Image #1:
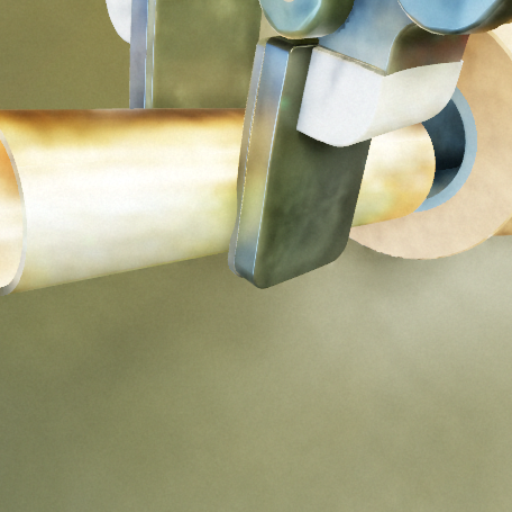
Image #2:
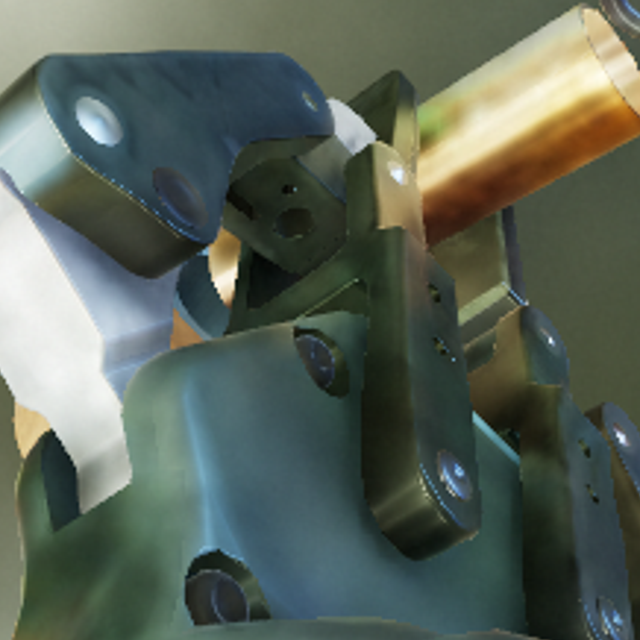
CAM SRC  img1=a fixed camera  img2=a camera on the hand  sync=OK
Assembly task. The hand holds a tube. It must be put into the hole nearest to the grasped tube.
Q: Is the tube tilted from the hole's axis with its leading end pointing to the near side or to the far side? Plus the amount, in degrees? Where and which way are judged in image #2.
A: Far side, 6 deg

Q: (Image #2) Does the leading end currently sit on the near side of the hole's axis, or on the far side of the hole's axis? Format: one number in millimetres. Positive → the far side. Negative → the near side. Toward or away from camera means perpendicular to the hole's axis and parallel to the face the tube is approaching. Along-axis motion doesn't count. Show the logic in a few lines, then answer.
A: Image #2: leading end at (250, 280), hole at (238, 305)
Image #1: leading end at (387, 164), hole at (398, 138)
Let g be the gap along the axis, d the offset away from image #2's camera, and s the offset to the right in image #2
s ≈ -1.1 mm
In image #2 it looks 5.7 mm out along the axis: 0.84 g + 0.54 d = 5.7
In image #1 it looks 4.8 mm out along the axis: 0.46 g + 0.81 d + 0.37 s = 4.8
Solving: g = 4.2 mm, d = 4.1 mm
Answer: 4.1

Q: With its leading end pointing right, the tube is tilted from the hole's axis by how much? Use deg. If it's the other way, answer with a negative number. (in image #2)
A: -19
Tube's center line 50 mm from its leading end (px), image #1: (195, 183)
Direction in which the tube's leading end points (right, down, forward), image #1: [0.71, -0.17, 0.68]
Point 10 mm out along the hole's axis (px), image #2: (264, 271)
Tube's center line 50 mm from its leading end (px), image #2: (451, 162)
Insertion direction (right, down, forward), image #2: [-0.53, 0.72, 0.45]
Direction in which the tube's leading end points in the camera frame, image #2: [-0.73, 0.45, 0.52]
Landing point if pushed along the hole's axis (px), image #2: (240, 293)
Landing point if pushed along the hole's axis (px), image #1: (394, 157)

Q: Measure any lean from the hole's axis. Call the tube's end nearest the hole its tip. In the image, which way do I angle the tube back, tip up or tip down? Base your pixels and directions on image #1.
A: Tip up

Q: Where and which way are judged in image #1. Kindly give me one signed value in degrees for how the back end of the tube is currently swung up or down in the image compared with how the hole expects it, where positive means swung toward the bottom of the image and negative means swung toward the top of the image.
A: -12°
